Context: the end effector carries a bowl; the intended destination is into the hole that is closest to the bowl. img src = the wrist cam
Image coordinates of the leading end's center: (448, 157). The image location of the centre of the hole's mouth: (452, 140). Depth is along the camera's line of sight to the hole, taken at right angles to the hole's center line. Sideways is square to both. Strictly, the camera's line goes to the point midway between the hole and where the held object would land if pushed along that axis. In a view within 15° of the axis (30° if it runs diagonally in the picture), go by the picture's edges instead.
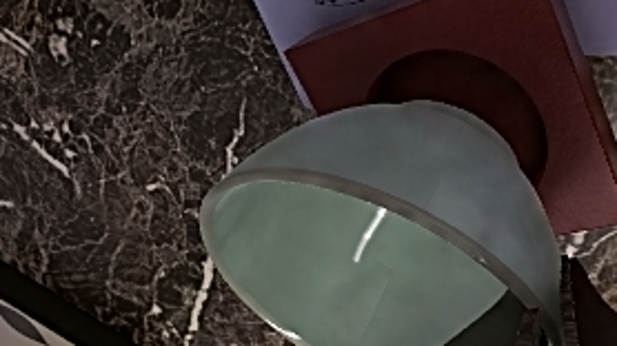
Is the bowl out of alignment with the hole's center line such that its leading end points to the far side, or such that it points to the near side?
near side
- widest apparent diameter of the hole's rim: 194 px
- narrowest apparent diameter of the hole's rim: 161 px
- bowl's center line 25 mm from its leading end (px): (421, 210)
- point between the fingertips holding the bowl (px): (551, 278)
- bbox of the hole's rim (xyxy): [362, 49, 547, 221]
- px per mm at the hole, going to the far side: 2.2
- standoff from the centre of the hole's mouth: 0.009 m
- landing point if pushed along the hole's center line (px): (455, 144)
